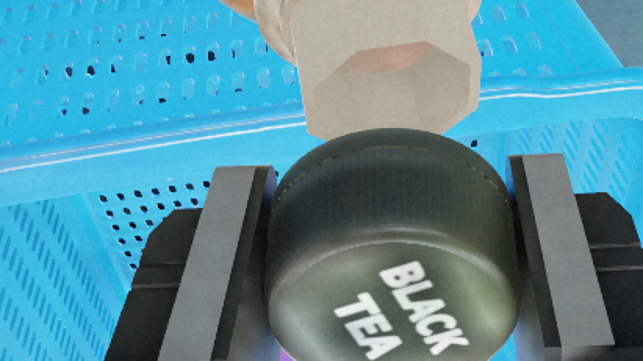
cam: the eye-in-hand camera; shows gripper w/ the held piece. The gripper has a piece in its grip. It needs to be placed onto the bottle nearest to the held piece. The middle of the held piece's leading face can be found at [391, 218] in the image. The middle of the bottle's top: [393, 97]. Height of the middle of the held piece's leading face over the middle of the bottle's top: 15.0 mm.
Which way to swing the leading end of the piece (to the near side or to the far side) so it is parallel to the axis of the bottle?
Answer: Near side
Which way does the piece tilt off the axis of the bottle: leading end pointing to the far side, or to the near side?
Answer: Far side
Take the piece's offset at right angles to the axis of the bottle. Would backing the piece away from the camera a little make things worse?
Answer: Yes
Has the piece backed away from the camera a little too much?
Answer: Yes
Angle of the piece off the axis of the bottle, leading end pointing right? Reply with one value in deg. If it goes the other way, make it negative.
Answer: 7
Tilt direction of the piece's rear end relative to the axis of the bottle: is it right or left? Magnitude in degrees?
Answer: Left, 7°
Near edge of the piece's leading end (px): [374, 126]
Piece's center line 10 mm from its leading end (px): [392, 278]
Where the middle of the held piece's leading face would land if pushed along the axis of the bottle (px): [371, 124]
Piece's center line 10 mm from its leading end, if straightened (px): [406, 288]
